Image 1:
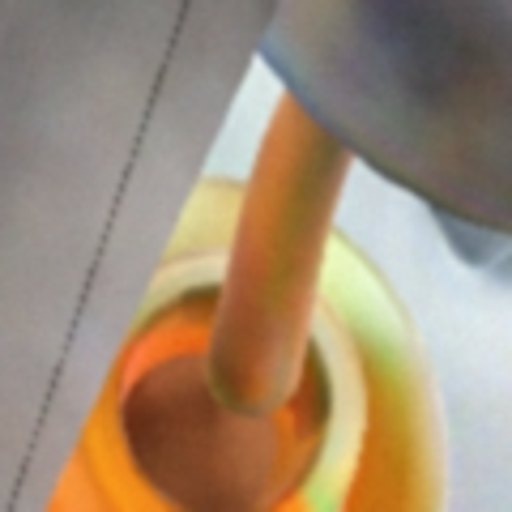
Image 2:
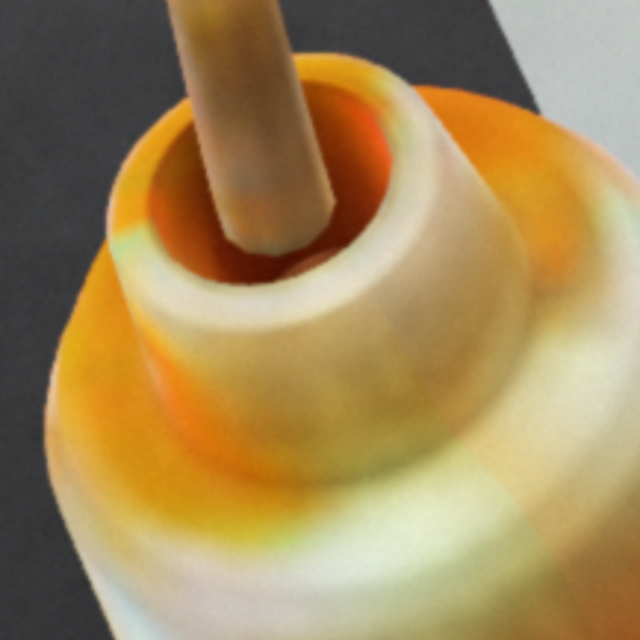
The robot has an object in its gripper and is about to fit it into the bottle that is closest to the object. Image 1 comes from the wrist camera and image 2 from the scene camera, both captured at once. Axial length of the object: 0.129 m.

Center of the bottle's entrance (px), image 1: (224, 400)
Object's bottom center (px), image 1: (249, 369)
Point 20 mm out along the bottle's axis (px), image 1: (269, 337)
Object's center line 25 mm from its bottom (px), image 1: (313, 255)
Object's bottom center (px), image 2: (280, 215)
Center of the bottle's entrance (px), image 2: (270, 184)
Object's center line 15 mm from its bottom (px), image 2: (217, 75)
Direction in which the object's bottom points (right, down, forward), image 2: [0.28, 0.59, 0.76]
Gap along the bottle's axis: 0.2 mm
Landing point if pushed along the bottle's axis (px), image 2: (281, 217)
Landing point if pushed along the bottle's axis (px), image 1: (249, 370)

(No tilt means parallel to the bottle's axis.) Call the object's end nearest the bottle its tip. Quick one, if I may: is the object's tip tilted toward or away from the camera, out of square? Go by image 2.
Away

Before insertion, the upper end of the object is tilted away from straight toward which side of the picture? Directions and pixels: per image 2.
Right

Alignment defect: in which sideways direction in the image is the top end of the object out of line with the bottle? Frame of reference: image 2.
Right

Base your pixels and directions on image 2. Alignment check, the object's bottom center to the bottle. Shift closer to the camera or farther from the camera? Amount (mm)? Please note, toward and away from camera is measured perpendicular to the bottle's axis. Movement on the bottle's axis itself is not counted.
2.6 mm farther
